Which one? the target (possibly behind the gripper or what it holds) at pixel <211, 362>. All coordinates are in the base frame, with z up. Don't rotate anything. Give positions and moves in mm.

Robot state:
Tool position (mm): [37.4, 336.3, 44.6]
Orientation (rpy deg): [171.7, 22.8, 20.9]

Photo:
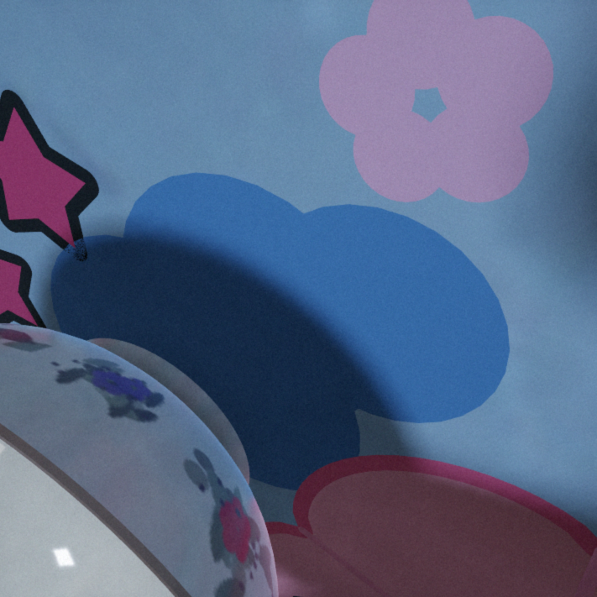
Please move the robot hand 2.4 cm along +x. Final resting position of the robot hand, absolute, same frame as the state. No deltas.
[61.4, 336.3, 44.6]
